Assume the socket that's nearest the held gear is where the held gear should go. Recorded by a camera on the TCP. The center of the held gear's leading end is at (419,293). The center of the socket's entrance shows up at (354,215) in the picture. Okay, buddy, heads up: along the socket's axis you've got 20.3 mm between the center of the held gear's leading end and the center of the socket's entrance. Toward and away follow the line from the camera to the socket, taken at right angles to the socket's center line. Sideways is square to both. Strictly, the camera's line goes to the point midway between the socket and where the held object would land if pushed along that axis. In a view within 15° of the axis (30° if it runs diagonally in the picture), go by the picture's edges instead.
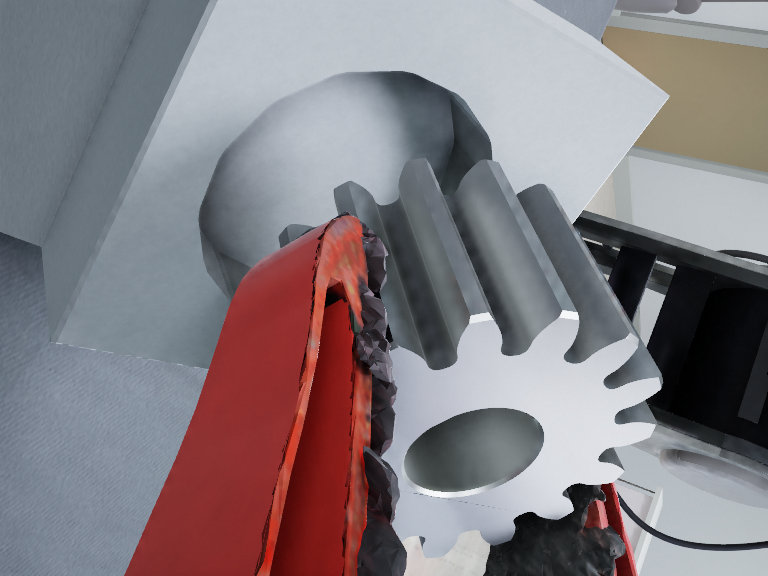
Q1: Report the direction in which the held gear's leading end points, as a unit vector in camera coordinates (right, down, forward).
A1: [-0.20, -0.68, 0.71]
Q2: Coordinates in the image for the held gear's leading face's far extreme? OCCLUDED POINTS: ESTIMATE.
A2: (469,382)
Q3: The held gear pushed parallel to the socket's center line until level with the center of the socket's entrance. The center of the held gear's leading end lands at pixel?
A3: (366,206)
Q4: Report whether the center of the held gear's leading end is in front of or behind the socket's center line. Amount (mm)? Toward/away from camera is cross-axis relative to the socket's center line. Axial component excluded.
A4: 0 mm
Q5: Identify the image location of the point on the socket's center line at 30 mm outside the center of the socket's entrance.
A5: (434,354)
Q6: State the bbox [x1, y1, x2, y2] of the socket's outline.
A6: [200, 71, 493, 331]
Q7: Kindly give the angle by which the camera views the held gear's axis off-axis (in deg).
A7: 46.1
